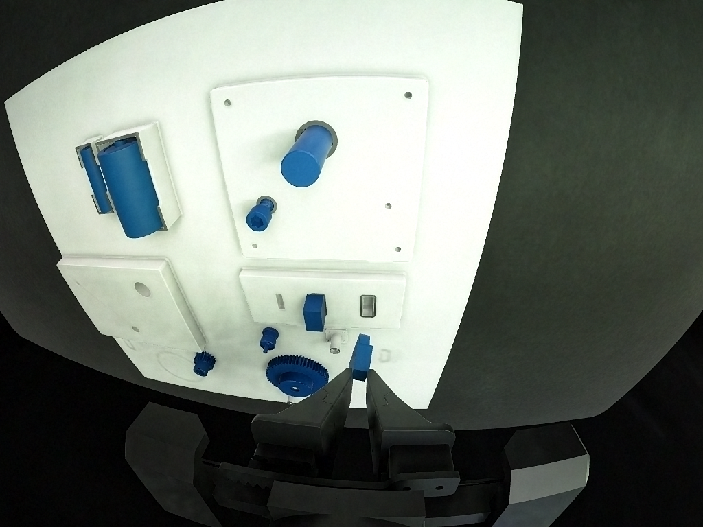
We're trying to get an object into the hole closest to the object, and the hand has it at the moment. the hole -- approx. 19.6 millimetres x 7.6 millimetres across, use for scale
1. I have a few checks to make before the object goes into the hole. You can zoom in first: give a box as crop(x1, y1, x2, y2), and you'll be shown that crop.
crop(280, 250, 410, 380)
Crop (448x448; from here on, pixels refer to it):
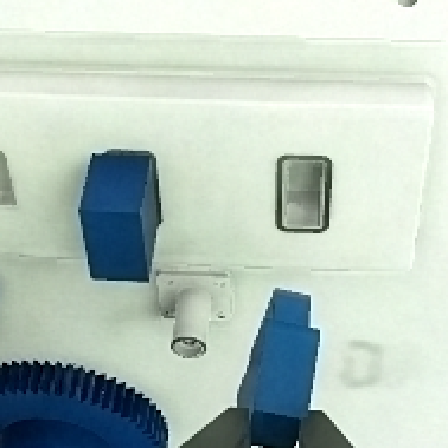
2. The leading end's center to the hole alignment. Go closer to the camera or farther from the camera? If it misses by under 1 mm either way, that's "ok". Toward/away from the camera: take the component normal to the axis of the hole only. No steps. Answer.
ok
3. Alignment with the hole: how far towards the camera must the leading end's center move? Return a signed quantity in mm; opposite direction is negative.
0.2
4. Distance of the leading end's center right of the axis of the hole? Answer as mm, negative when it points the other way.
-3.6
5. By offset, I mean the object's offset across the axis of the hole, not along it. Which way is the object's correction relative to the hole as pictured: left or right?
Right
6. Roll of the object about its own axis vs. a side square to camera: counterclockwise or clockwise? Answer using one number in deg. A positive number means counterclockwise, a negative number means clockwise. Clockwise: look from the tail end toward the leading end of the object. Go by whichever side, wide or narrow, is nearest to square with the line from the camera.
-13
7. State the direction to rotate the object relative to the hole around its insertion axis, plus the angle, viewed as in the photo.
counterclockwise, 14°
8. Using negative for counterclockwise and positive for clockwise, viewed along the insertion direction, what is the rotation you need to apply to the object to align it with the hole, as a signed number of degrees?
-14°
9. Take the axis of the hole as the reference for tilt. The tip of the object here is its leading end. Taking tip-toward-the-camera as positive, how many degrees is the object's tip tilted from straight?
-8 degrees
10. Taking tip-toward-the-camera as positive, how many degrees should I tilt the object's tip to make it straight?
8 degrees
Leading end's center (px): [279, 324]
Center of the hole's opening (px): [303, 195]
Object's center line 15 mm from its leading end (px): [276, 384]
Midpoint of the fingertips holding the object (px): [281, 424]
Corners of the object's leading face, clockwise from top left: [274, 287], [310, 295], [284, 359], [250, 352]
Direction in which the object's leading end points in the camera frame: [0.06, -0.51, 0.86]
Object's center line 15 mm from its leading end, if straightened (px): [276, 391]
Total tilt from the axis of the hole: 8°
